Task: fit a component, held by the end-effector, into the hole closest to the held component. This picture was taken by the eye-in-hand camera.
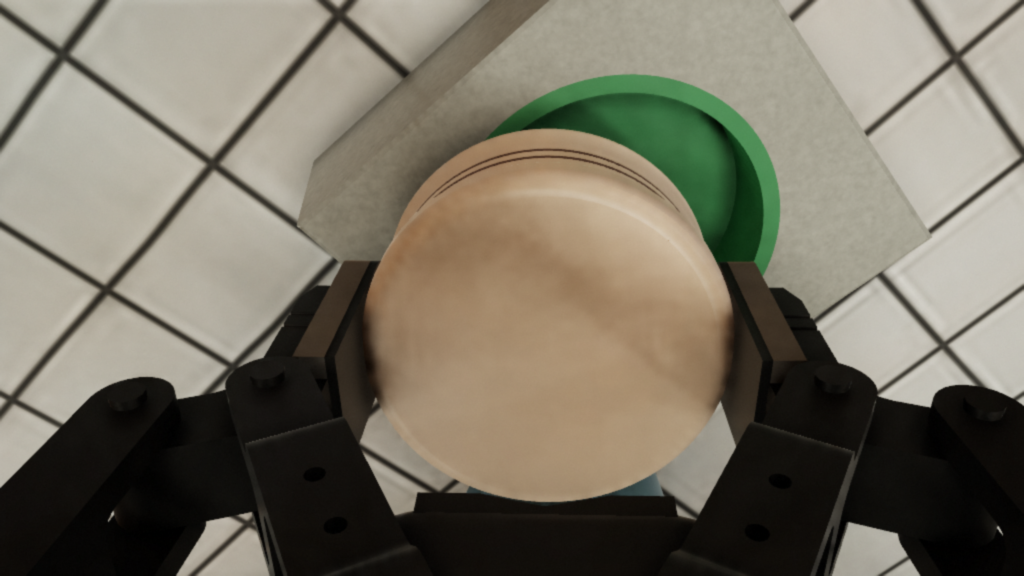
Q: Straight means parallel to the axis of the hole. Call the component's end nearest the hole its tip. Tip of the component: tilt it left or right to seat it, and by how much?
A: Left by 5°

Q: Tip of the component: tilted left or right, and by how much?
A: Right by 5°

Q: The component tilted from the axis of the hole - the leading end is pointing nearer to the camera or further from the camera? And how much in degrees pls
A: further, 9°

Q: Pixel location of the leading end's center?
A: (547, 284)

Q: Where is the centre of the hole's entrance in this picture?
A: (613, 241)

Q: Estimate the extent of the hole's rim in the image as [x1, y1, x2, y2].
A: [460, 92, 763, 364]

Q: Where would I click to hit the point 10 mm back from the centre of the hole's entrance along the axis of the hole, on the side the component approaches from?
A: (623, 264)

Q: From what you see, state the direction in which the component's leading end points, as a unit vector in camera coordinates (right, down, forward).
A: [0.04, -0.41, 0.91]

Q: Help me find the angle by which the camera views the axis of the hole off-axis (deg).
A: 31°

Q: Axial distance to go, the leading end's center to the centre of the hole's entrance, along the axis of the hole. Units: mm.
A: 13.1 mm

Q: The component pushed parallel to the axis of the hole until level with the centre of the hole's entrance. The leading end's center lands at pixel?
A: (539, 253)

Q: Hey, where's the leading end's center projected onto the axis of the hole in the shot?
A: (626, 271)

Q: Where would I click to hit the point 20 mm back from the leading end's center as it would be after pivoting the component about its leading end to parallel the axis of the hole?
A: (561, 340)
